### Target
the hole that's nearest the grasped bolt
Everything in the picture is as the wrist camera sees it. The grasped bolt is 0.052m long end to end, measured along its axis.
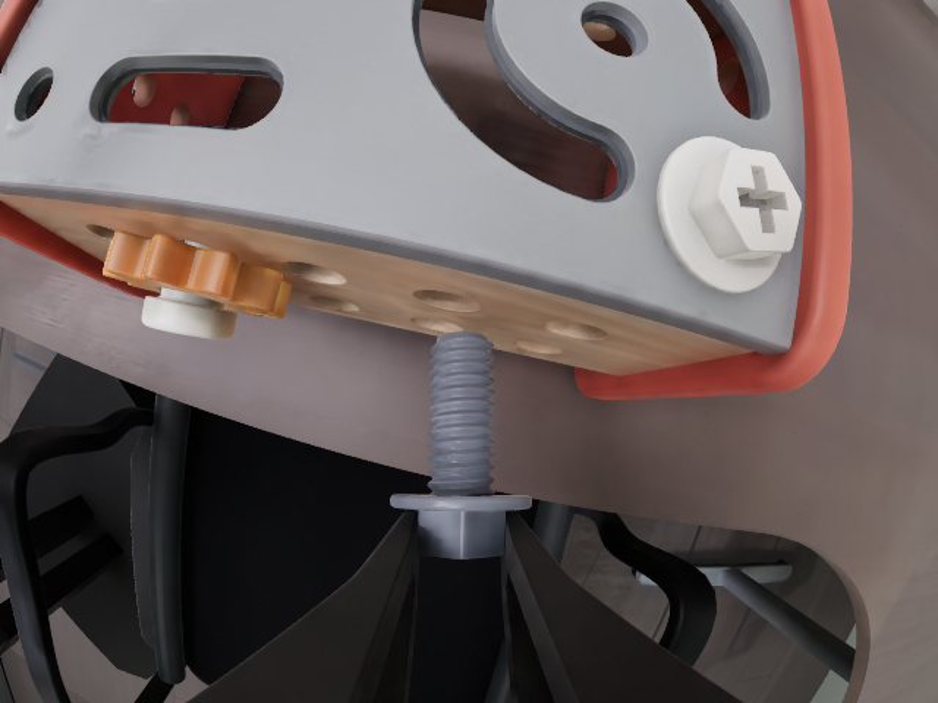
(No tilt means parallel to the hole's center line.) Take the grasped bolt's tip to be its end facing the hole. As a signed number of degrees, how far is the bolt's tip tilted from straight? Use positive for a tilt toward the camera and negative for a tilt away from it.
-10°

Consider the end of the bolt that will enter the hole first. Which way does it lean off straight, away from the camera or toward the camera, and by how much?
Away from the camera, 10°

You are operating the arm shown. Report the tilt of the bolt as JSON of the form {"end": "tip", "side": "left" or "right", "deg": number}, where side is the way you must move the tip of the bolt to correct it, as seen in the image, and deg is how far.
{"end": "tip", "side": "right", "deg": 10}

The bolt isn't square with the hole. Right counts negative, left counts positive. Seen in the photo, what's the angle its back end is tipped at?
-10°

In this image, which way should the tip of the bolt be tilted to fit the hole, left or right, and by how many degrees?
Right, 10 degrees

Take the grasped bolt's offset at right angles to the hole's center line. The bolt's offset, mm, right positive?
6.4 mm
